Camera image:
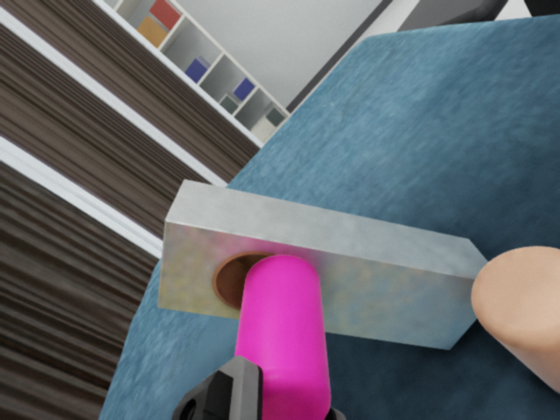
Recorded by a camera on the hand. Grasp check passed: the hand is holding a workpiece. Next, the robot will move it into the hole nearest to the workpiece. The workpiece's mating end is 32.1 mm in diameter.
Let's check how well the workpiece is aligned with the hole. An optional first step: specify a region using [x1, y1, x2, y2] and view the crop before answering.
[190, 180, 430, 420]
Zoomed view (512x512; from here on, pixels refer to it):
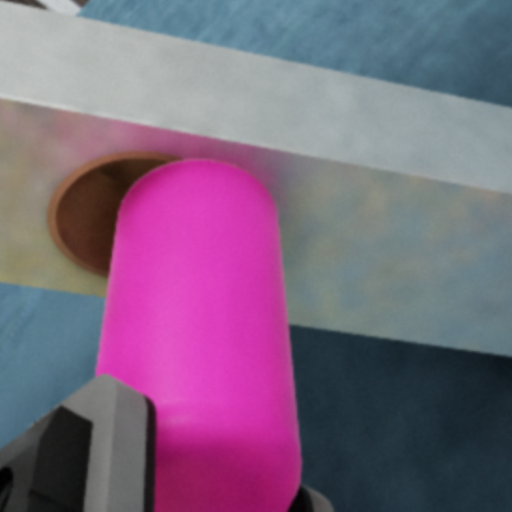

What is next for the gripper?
Tilt the workpiece's rear end 4° further from the camera, pivoting on its leading end. Shift the workpiece 11.7 mm to the left and 1.2 mm further from the camera. Then guide it straight in.
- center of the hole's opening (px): (139, 221)
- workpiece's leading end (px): (197, 223)
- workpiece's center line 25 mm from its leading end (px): (200, 324)
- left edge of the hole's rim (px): (55, 222)
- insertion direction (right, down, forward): [-0.03, -0.54, 0.84]
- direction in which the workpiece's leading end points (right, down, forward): [-0.01, -0.47, 0.88]
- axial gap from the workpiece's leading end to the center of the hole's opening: 1.8 mm
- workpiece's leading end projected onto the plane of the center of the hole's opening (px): (197, 216)
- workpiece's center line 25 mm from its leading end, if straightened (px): (203, 331)
